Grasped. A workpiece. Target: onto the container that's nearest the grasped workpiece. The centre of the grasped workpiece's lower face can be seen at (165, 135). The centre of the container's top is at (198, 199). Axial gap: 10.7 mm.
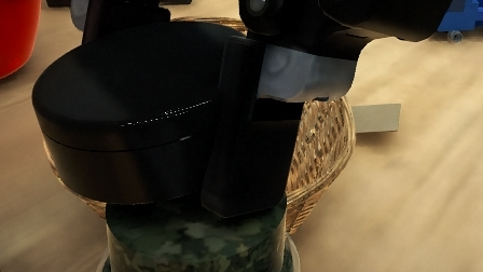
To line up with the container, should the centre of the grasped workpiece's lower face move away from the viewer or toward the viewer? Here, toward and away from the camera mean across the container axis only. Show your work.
Lower end at (165, 135), container at (198, 199)
Gap along the axis ≈ 10.7 mm
Pushed straight on, it lands at (167, 171)
Its miss has a component of 29.8 px away from the viewer
Scale that way ≈ 2.46 px/mm
Offset = 29.8 / 2.46 = 12.1 mm
So: toward
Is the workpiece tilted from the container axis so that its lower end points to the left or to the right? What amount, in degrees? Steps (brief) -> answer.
Lower end at (165, 135)
10 mm back along its center line: (157, 99)
If it were straight, that would be at (164, 98)
The difference has a component of 7.2 px to the left
At about 4.44 px/mm, that's 7.2 / 4.44 = 1.6 mm
Its top leans asin(1.6 / 10) = 9° that way, so its lower end points to the right
So: right, 9°
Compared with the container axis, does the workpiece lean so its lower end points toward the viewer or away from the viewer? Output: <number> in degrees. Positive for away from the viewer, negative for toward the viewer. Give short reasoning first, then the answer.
If it were straight, the workpiece would be seen about 59° from end-on
It's seen about 58° from end-on
Its top leans 59 - 58 = 1° toward the viewer, so its lower end points away from the viewer
So: 1
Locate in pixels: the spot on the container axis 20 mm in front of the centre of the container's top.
(197, 125)
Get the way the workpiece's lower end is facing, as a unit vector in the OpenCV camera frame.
[0.07, 0.87, 0.49]
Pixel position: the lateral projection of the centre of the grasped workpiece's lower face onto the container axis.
(198, 161)
